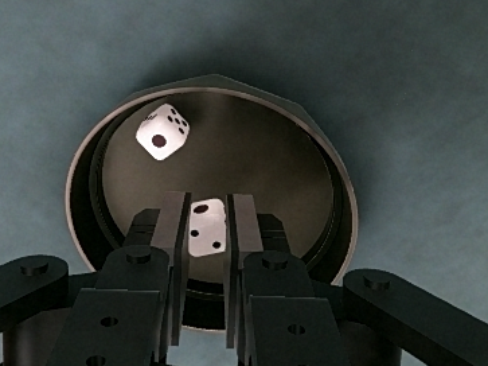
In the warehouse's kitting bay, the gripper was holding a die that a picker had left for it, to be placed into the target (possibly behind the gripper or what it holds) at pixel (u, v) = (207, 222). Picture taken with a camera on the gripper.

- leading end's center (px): [206, 215]
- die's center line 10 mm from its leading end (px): [205, 236]
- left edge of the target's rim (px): [69, 188]
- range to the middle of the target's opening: 17.1 cm
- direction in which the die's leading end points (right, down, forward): [0.00, -0.35, 0.94]
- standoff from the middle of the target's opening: 5.0 mm
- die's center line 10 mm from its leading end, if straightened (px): [200, 238]
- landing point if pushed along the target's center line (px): [209, 205]
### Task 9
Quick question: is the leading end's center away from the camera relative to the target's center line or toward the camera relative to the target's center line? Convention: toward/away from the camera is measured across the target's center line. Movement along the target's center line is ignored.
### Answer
toward
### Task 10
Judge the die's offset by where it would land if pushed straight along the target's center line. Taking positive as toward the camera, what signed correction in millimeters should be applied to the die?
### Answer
-5.8 mm
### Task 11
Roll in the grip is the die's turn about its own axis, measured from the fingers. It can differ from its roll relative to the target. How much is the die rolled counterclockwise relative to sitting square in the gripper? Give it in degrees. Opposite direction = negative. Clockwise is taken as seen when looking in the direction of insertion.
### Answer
16
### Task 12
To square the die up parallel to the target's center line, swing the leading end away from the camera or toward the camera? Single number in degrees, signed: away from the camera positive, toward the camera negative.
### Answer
-5
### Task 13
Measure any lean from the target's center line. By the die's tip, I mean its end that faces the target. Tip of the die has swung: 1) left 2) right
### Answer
1
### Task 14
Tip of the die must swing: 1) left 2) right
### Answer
2
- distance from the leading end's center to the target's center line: 5.9 mm
